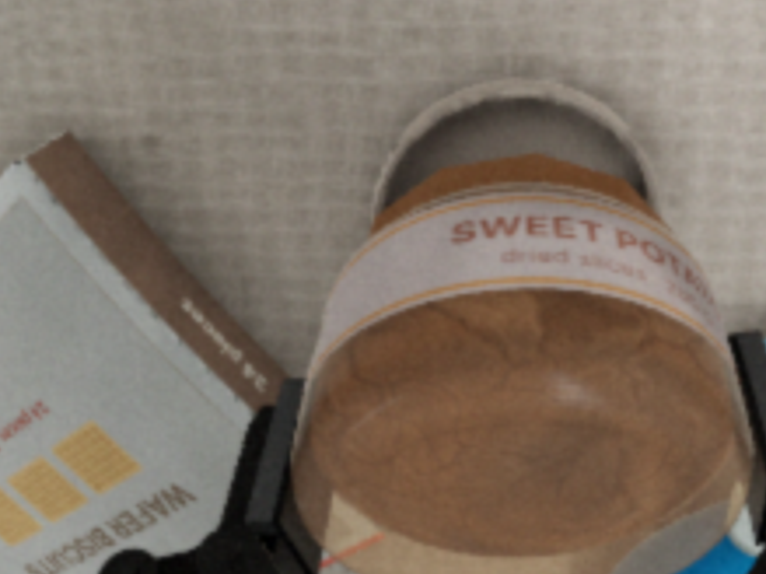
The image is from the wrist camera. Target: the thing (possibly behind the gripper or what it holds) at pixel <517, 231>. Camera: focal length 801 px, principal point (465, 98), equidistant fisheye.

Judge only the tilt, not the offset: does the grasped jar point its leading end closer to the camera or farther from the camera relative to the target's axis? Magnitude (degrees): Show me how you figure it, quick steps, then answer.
Leading end at (519, 293)
50 mm back along its center line: (522, 470)
If it were straight, that would be at (525, 427)
The difference has a component of 47.9 px farther from the camera
At about 4.16 px/mm, that's 47.9 / 4.16 = 11.5 mm
Its tail end leans asin(11.5 / 50) = 13° that way, so its leading end points closer to the camera
Final answer: closer, 13 degrees
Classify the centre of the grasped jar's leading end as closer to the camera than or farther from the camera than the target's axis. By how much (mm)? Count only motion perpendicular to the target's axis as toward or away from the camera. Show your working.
Leading end at (519, 293), target at (517, 231)
Gap along the axis ≈ 42.0 mm
Pushed straight in, it lands at (515, 220)
Its miss has a component of 10.9 px closer to the camera
Scale that way ≈ 3.27 px/mm
Offset = 10.9 / 3.27 = 3.3 mm
Final answer: closer, 3.3 mm
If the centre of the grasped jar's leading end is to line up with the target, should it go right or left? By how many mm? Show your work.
Leading end at (519, 293), target at (517, 231)
Gap along the axis ≈ 42.0 mm
Pushed straight in, it lands at (515, 220)
Its miss has a component of 1.2 px left
Scale that way ≈ 3.59 px/mm
Offset = 1.2 / 3.59 = 0.3 mm
Final answer: right, 0.3 mm
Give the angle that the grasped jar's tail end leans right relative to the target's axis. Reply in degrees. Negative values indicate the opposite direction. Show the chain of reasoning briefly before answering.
Leading end at (519, 293)
50 mm back along its center line: (522, 470)
If it were straight, that would be at (525, 427)
The difference has a component of 4.6 px left
At about 5.59 px/mm, that's 4.6 / 5.59 = 0.8 mm
Its tail end leans asin(0.8 / 50) = 1° that way, so its leading end points right
Final answer: -1
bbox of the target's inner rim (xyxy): [380, 97, 654, 348]
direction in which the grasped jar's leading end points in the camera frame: [0.04, -0.47, 0.88]
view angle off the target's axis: 24 degrees
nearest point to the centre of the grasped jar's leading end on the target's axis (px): (521, 305)
